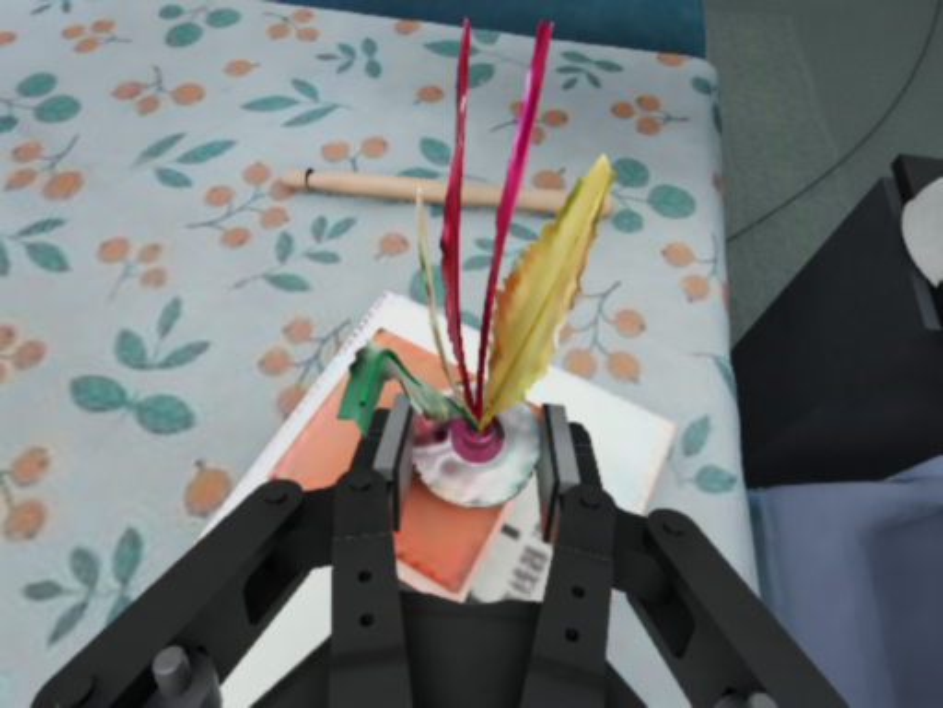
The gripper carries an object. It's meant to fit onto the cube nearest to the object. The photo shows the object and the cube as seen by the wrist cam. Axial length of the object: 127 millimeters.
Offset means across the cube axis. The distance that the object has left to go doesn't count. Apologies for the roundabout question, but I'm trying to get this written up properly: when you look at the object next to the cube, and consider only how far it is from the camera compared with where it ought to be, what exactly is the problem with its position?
It's too close to the camera

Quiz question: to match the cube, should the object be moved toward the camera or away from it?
Away from it

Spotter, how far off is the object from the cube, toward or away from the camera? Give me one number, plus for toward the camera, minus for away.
+5 mm

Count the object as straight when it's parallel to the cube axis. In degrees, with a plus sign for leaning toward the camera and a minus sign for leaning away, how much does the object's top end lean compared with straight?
+2°

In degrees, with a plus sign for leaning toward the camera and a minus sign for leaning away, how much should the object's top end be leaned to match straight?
-2°

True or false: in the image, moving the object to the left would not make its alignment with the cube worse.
True
